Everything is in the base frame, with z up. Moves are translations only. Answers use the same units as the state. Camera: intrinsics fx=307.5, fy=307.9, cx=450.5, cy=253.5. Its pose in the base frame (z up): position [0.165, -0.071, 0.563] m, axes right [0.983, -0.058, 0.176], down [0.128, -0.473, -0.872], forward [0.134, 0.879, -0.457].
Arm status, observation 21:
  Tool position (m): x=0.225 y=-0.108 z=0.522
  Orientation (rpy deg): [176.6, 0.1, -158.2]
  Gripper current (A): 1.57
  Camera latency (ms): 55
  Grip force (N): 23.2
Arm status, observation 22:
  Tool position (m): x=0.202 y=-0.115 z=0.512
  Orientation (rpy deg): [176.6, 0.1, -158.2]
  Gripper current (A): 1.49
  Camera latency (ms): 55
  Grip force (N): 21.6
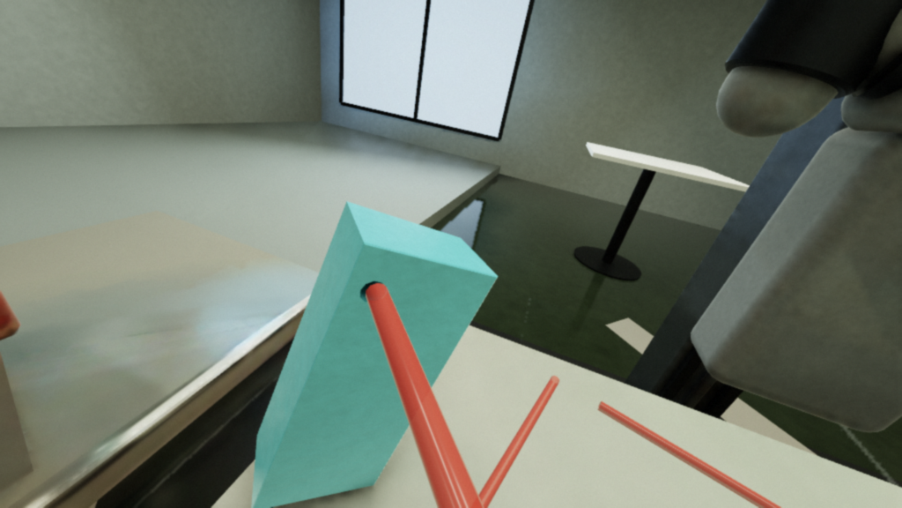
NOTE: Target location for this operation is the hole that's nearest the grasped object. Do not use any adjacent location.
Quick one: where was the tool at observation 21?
x=0.225 y=-0.108 z=0.522
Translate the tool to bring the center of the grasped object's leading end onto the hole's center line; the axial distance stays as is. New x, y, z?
x=0.202 y=-0.115 z=0.510
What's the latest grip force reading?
21.6 N
